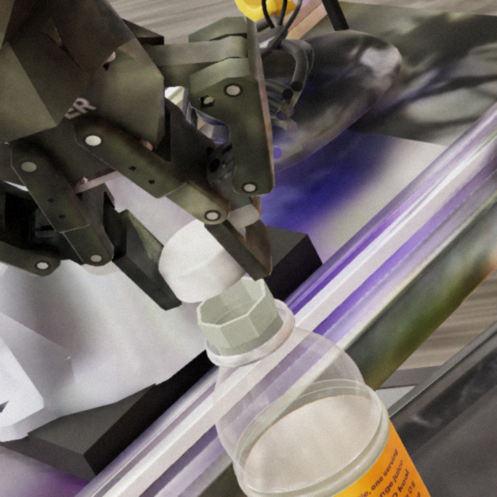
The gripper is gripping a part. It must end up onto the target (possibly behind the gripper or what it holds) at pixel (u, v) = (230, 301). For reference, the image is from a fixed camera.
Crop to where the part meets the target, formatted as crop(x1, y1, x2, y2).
crop(140, 210, 290, 360)
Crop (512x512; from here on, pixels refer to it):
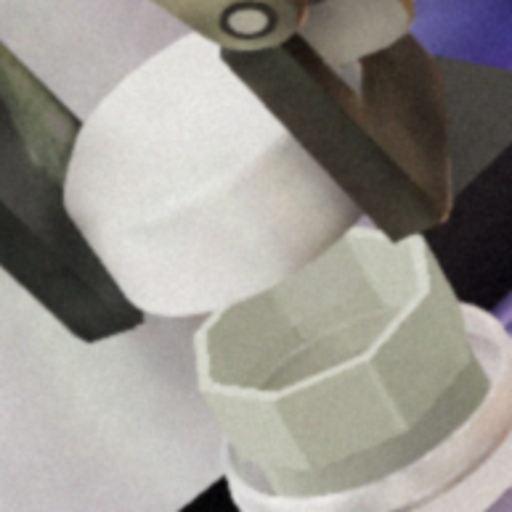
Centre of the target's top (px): (310, 312)
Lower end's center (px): (260, 204)
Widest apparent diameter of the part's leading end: 325 px
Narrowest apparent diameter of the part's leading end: 150 px
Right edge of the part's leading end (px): (398, 115)
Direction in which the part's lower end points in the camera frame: [0.49, 0.74, 0.46]
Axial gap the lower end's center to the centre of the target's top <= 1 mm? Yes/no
No
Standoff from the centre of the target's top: 14 mm
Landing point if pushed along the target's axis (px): (315, 302)
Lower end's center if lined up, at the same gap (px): (256, 214)
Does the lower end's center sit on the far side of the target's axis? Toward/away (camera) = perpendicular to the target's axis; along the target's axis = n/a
Yes
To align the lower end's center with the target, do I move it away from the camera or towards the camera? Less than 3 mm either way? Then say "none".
none
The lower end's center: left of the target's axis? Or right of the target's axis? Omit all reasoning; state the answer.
Right
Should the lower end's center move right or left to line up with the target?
Left
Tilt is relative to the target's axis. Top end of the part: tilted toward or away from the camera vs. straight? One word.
away
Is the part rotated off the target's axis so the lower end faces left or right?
Right
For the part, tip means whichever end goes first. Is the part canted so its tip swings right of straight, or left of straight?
Right
